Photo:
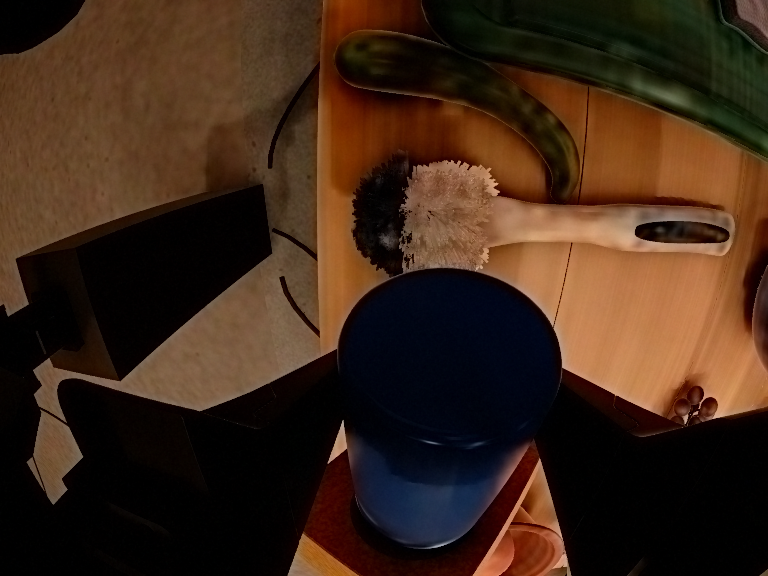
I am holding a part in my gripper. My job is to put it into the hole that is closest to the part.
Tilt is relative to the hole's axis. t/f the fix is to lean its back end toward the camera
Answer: false
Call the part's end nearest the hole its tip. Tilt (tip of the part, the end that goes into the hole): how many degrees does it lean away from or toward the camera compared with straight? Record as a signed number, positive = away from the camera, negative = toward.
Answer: 20°
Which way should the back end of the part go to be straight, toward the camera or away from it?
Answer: Away from the camera, by 20°.
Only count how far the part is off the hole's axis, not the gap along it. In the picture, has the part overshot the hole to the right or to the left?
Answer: It has overshot to the right.
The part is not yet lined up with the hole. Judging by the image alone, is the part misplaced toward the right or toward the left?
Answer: Toward the right
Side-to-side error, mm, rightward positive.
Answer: 2.8 mm
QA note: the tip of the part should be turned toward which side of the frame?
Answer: Right
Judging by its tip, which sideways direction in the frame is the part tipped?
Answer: Left
